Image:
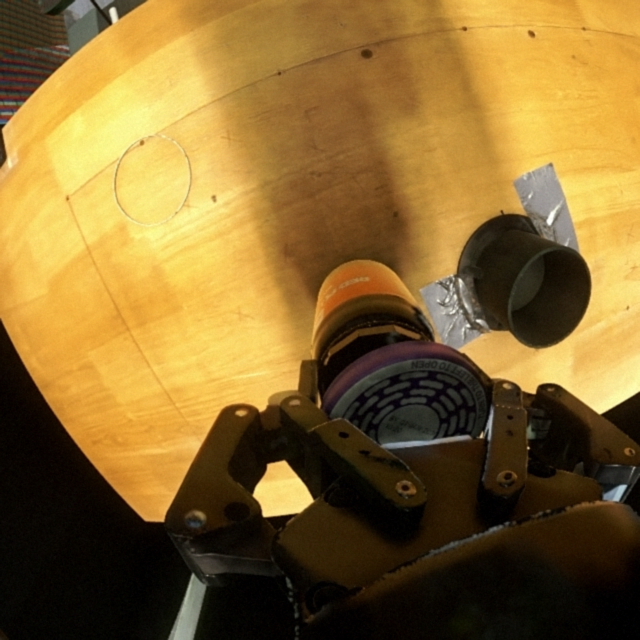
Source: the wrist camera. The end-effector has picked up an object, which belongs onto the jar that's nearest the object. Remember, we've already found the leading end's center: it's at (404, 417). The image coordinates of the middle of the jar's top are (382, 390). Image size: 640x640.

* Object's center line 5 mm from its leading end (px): (407, 425)
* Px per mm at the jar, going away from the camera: 1.7
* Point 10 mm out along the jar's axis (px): (385, 402)
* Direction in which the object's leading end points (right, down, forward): [-0.01, -0.37, 0.93]
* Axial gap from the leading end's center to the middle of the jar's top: 26.9 mm
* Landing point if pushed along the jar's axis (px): (394, 380)
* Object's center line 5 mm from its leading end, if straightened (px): (406, 425)
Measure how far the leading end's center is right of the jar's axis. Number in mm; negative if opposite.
6.2
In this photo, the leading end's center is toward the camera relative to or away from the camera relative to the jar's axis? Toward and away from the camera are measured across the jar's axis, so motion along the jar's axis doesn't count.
Toward
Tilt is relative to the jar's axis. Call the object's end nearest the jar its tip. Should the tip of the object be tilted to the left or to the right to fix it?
The tip should be tilted to the right.
